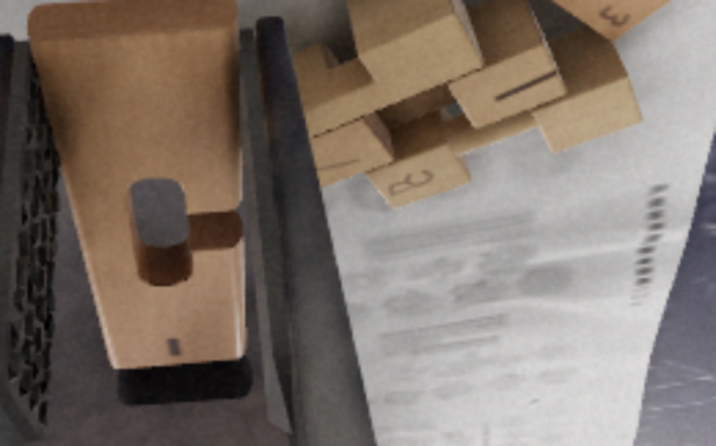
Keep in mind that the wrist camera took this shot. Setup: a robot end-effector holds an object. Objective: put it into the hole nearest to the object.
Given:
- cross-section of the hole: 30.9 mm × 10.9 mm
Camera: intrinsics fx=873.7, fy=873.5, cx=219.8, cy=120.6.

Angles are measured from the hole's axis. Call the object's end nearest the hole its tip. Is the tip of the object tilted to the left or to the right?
The tip is tilted to the left.

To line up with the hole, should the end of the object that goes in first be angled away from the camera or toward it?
away

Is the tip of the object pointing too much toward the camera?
Yes
